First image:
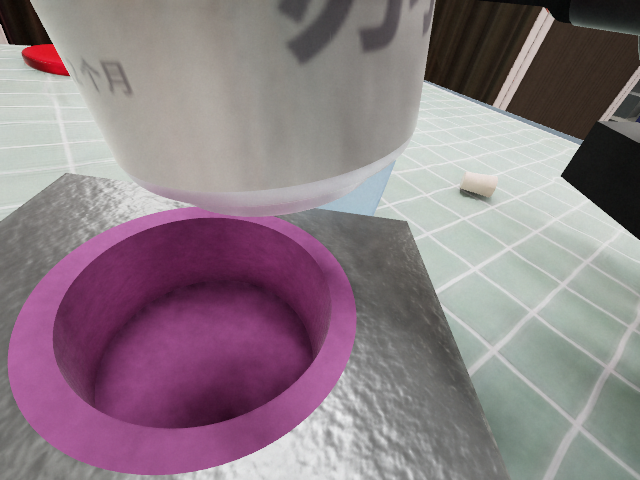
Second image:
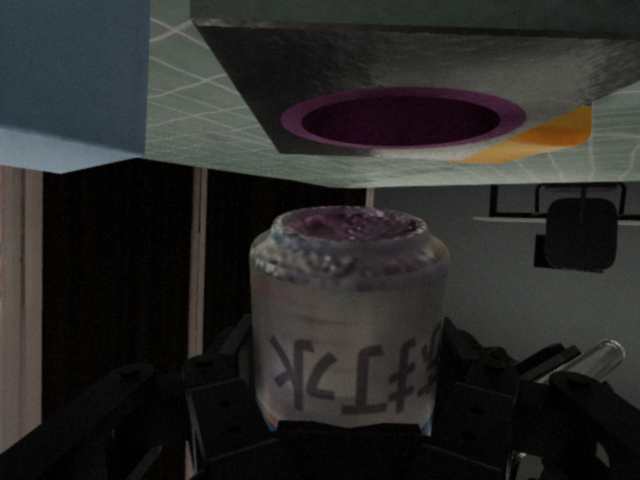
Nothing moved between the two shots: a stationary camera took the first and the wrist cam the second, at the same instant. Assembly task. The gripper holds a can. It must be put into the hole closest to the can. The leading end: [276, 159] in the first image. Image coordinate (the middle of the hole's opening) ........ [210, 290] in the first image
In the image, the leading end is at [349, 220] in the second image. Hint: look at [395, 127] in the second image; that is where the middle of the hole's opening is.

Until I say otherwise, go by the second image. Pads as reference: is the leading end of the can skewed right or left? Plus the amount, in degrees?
Right, 1°
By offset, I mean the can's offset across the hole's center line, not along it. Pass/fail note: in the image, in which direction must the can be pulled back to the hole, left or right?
Right
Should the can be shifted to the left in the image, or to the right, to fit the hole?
It should be shifted to the right.
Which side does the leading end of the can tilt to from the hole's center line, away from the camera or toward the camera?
Toward
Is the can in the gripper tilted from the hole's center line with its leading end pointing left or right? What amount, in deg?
0°
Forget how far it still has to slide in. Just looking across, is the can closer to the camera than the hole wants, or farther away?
closer
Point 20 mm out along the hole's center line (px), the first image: [206, 234]
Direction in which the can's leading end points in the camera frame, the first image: [0.06, 0.76, 0.65]
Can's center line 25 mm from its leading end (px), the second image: [346, 291]
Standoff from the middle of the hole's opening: 33.6 mm
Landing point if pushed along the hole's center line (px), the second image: [353, 115]
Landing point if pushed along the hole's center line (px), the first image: [267, 257]
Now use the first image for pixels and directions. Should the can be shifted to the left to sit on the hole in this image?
Yes
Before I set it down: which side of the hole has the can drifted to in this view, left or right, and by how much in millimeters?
Right, 16.0 millimeters
